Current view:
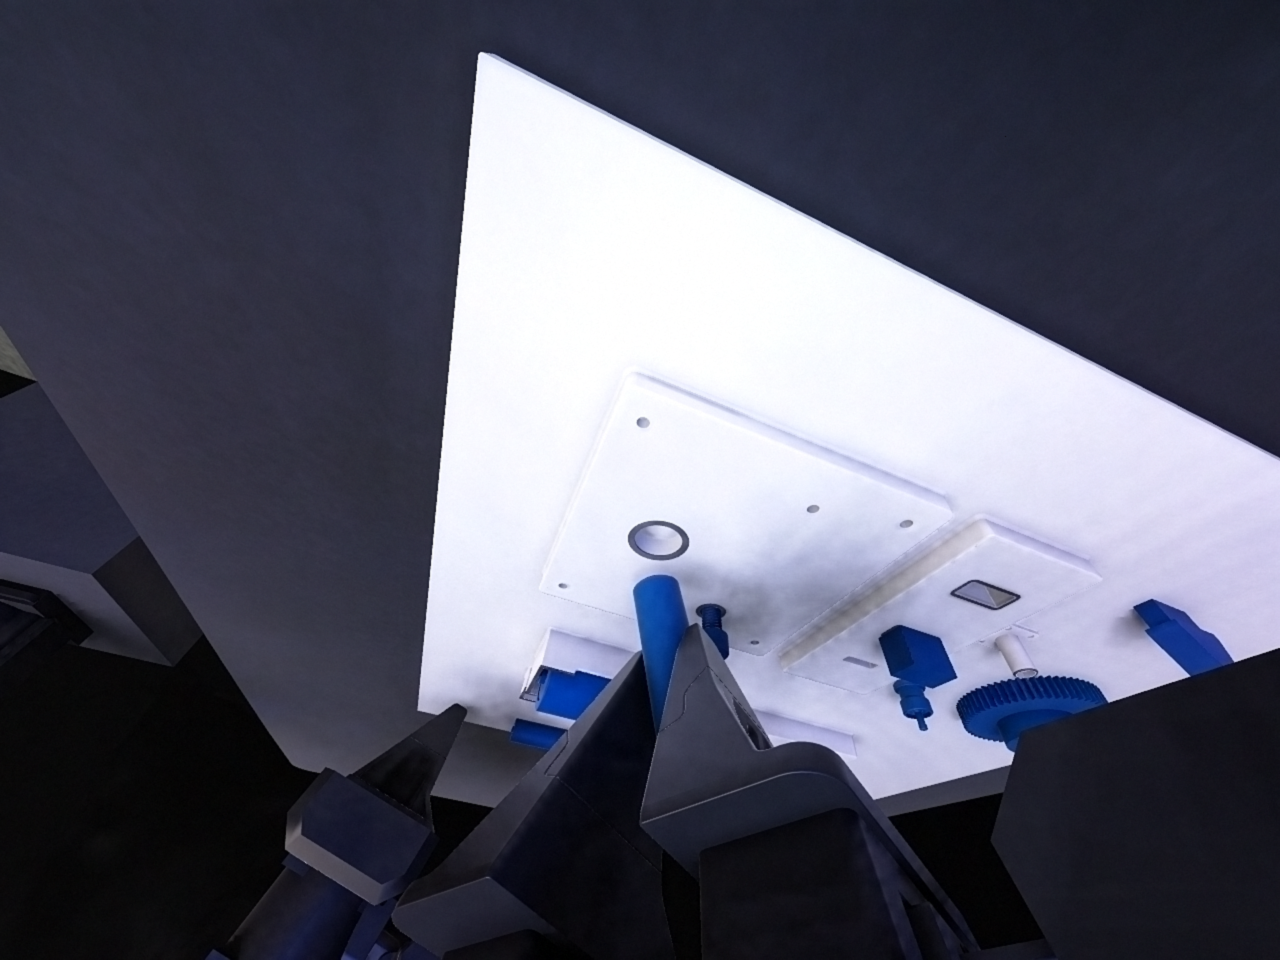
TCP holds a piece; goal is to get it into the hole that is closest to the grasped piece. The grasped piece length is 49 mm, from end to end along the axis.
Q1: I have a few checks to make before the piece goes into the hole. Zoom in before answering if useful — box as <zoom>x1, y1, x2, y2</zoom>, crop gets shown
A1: <zoom>550, 510, 750, 710</zoom>
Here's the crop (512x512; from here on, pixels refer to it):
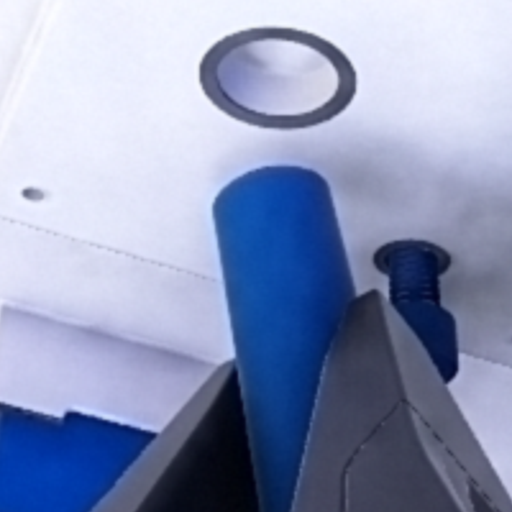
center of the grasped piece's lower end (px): (270, 199)
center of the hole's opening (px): (277, 80)
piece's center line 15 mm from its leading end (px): (292, 300)
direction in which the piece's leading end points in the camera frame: [-0.15, -0.66, 0.74]

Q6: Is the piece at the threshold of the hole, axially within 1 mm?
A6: no
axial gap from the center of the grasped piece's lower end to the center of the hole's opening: 14.6 mm
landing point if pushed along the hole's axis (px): (277, 112)

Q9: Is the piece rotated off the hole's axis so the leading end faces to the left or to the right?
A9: left

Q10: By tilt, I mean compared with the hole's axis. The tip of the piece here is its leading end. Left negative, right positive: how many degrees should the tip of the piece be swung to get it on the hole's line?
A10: 14°

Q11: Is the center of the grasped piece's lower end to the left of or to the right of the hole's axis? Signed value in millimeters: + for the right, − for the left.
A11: 0.4

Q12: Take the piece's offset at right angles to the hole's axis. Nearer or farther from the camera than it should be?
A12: farther
